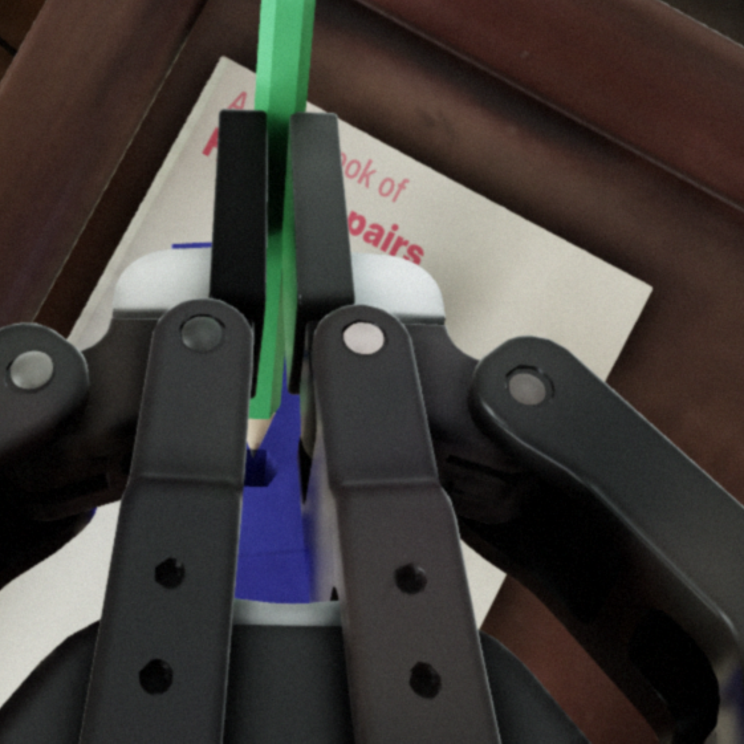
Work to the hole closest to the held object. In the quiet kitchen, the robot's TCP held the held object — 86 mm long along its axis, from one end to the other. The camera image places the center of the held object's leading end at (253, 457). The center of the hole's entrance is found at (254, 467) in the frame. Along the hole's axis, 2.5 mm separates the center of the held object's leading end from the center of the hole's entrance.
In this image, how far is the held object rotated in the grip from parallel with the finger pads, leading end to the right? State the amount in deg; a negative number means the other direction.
0
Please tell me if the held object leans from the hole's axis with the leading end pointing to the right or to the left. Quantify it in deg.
0°
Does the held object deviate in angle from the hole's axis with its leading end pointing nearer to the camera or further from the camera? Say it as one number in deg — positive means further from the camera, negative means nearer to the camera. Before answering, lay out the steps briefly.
If it were straight, the held object would be seen about 39° from end-on
It's seen about 48° from end-on
Its back end leans 48 - 39 = 9° further from the camera, so its leading end points nearer to the camera
=> -9
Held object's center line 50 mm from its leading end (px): (272, 207)
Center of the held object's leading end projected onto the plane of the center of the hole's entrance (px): (252, 466)
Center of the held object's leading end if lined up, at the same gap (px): (255, 458)
